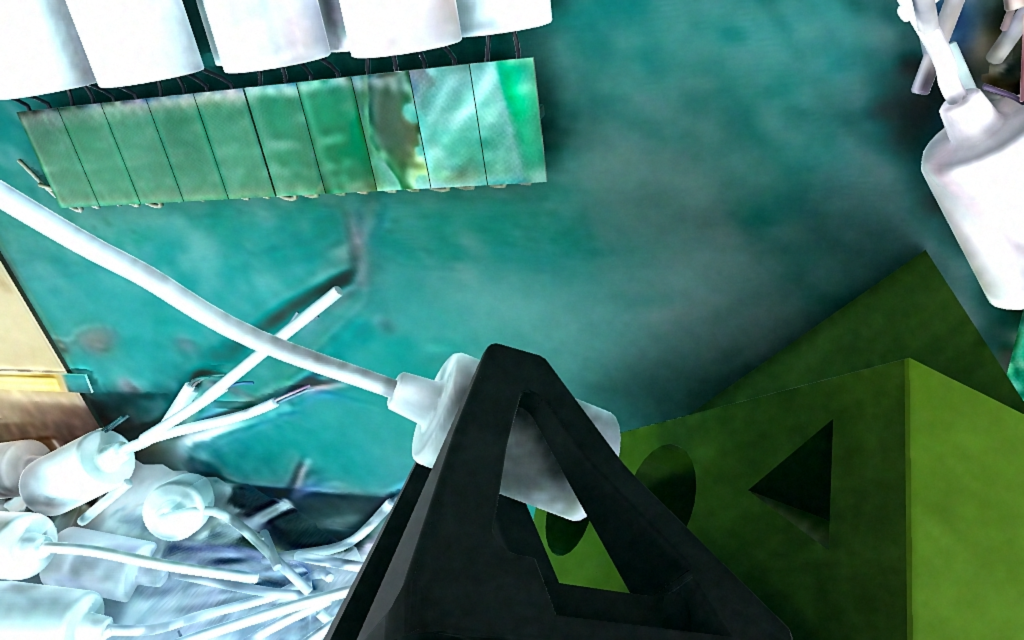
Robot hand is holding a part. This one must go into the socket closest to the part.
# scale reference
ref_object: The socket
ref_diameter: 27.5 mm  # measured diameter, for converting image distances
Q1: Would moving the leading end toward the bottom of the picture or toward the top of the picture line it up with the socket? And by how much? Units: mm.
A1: 2 mm down
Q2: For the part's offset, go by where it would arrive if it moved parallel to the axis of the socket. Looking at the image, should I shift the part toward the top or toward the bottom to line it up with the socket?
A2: Shift it toward the bottom of the image.
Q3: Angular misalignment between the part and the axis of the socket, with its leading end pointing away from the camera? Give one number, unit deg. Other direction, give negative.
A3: -3.6
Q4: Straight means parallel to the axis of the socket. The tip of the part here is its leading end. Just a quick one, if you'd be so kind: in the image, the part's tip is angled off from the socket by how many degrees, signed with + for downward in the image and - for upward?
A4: +1.6°
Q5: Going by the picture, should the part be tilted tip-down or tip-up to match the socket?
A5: tip-up
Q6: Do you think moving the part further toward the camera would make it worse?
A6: No
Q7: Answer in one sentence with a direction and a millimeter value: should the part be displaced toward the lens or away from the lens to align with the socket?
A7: It should be displaced 3 mm toward the lens.
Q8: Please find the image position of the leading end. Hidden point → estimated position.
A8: (590, 465)
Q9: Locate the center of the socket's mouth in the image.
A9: (658, 499)
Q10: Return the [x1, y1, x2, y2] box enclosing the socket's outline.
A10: [625, 443, 696, 557]
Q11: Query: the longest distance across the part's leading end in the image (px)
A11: 115
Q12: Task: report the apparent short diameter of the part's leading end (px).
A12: 48
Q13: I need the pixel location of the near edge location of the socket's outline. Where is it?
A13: (692, 511)
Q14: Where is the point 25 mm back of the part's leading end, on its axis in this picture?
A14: (496, 429)
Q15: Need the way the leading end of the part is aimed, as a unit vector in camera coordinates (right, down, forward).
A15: [0.89, 0.39, 0.25]
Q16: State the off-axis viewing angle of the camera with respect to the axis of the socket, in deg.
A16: 55.9
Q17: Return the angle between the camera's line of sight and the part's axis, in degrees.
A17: 65.3
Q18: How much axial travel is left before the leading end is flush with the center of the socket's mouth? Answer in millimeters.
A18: 19 mm
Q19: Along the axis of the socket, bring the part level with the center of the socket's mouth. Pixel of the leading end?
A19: (653, 487)
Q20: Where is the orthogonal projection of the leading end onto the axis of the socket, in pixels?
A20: (593, 476)
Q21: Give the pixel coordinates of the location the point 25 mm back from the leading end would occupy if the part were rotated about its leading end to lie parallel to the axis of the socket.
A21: (497, 432)
